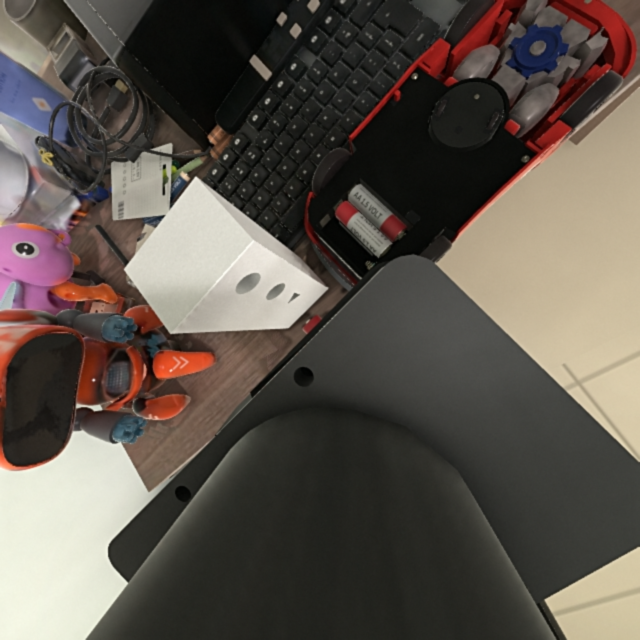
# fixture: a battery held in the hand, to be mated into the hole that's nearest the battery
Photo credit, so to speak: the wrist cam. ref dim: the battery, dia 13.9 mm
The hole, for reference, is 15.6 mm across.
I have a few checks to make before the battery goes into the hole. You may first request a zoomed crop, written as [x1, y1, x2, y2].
[240, 240, 340, 340]
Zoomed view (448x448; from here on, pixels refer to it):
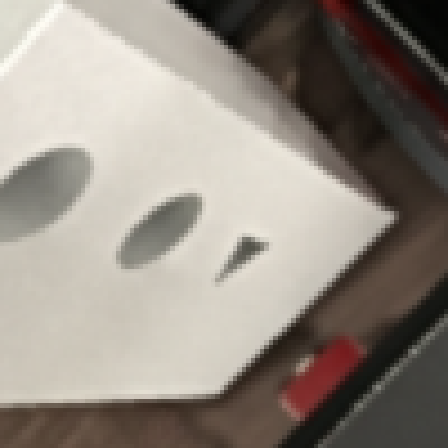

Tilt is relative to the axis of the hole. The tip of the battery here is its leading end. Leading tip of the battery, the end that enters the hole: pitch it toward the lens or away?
Away

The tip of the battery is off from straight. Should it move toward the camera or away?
away

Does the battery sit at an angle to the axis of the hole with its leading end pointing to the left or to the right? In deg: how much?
2 degrees left

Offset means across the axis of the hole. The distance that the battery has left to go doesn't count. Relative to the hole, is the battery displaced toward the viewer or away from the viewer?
Away from the viewer

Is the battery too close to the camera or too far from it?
Too far

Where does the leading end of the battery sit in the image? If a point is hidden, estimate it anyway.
[306, 360]

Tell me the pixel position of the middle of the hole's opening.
[160, 232]

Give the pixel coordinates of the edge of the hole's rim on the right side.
[200, 197]

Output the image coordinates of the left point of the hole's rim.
[120, 266]

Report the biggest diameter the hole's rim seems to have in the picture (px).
105

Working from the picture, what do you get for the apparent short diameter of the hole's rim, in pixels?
41

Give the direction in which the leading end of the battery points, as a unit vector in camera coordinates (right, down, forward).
[-0.69, -0.72, 0.07]

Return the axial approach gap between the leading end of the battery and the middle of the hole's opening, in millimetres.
28.7

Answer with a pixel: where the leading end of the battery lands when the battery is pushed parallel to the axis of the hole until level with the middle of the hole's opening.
[185, 223]
